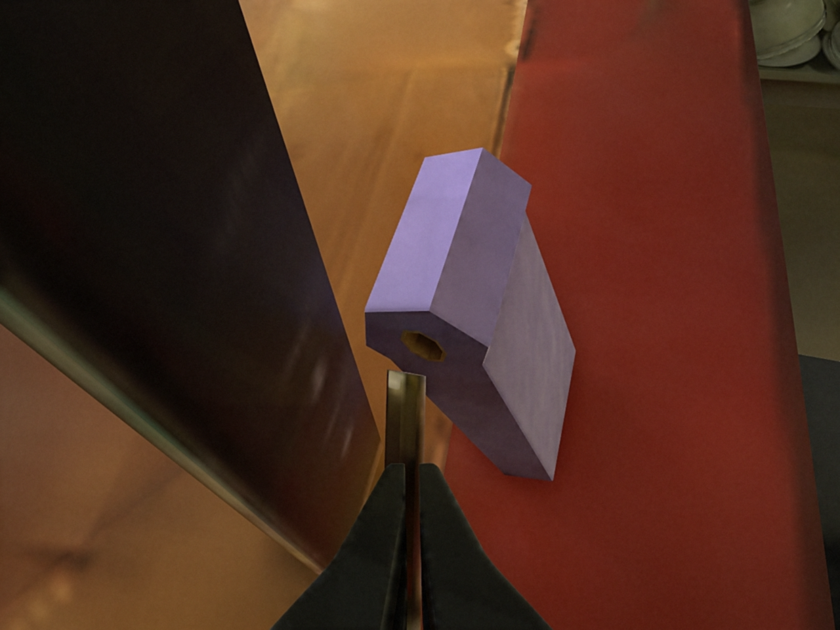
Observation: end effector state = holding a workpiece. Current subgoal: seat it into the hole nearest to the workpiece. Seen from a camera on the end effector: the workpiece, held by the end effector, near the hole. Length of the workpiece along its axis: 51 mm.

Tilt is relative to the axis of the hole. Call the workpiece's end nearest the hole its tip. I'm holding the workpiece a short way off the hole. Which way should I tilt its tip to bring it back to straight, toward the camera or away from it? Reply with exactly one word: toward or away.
away
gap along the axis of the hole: 6.0 mm
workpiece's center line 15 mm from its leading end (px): (404, 449)
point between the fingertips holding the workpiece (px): (412, 488)
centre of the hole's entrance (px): (423, 346)

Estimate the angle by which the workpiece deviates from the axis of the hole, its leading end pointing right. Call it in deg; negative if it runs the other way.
-17

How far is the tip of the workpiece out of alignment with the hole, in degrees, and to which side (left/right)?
17 degrees, left
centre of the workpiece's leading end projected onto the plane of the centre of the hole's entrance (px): (415, 343)
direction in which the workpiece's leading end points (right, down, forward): [0.02, -0.99, 0.11]

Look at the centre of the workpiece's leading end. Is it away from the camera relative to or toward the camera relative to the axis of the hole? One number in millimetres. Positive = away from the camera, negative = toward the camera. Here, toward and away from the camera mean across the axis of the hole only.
-0.1
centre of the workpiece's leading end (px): (406, 369)
